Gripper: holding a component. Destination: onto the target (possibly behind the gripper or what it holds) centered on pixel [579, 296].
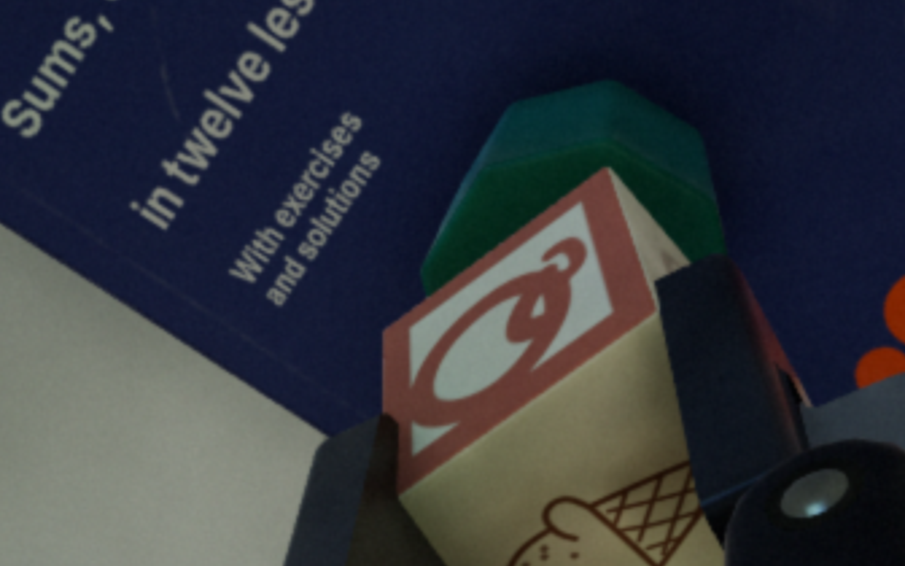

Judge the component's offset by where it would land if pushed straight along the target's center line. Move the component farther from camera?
Yes

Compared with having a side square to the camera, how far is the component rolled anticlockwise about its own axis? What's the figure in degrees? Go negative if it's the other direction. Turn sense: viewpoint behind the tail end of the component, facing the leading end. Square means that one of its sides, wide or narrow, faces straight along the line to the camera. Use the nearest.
25.4

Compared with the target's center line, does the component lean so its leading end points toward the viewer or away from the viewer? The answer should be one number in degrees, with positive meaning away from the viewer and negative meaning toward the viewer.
-9.9

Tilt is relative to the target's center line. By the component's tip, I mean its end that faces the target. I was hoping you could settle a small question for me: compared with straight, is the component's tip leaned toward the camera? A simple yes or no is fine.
Yes

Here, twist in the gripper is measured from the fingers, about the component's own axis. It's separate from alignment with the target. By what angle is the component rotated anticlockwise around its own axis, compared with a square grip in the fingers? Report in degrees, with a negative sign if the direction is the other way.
10.6

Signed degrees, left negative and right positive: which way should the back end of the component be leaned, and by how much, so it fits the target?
-9.5°

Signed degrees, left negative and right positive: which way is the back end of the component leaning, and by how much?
+9.5°
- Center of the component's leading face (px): (584, 347)
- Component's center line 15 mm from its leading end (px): (604, 431)
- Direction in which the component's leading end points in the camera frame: [-0.14, -0.42, 0.90]
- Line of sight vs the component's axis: 32.8°
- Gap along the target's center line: 28 mm
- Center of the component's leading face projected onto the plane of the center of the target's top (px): (589, 263)
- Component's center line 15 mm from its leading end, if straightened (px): (580, 406)
